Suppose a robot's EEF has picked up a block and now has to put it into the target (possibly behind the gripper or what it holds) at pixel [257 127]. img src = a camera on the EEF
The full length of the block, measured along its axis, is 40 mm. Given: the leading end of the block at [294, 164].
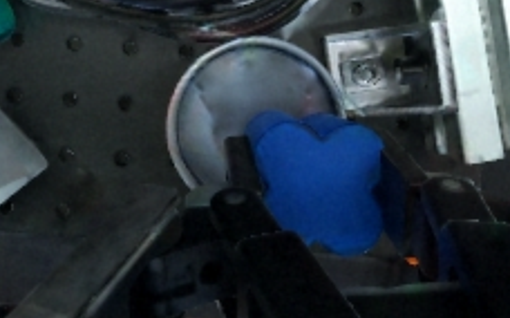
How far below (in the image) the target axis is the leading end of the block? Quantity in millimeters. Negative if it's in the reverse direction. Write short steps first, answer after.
Leading end at [294, 164], target at [257, 127]
Gap along the axis ≈ 4.5 mm
Pushed straight in, it lands at [292, 161]
Its miss has a component of 34.6 px down in the image
Scale that way ≈ 2.8 px/mm
Offset = 34.6 / 2.8 = 12.4 mm
Answer: 12.4
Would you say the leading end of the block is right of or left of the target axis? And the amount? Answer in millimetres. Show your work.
Leading end at [294, 164], target at [257, 127]
Gap along the axis ≈ 4.5 mm
Pushed straight in, it lands at [292, 161]
Its miss has a component of 35.3 px right
Scale that way ≈ 2.8 px/mm
Offset = 35.3 / 2.8 = 12.6 mm
Answer: right, 12.6 mm
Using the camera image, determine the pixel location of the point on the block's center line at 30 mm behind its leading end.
[312, 181]
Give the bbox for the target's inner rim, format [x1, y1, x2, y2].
[176, 46, 336, 207]
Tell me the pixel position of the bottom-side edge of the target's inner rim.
[256, 207]
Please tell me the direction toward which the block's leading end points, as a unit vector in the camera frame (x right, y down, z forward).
[-0.02, -0.01, 1.00]
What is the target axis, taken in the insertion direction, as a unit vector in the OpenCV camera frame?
[-0.02, -0.02, 1.00]
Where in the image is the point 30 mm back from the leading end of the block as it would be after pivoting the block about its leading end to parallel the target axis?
[313, 183]
